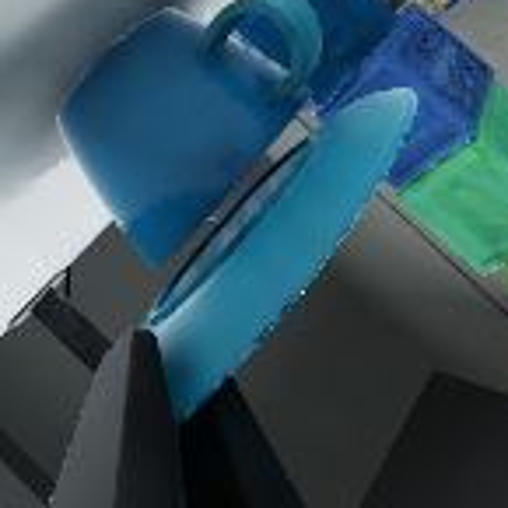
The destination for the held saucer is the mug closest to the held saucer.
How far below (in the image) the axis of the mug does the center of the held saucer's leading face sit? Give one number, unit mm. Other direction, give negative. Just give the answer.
7.9
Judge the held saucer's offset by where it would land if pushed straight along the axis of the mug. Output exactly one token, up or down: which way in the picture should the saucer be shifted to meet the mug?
up
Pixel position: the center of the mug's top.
(237, 176)
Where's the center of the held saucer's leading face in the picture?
(233, 219)
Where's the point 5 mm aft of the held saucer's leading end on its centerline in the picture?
(248, 235)
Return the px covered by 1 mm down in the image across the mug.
4.0
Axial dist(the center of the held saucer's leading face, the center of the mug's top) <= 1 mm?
no
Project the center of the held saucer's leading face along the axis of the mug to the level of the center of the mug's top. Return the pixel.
(216, 203)
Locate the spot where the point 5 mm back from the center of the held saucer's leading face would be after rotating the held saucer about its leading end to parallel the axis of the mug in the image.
(249, 234)
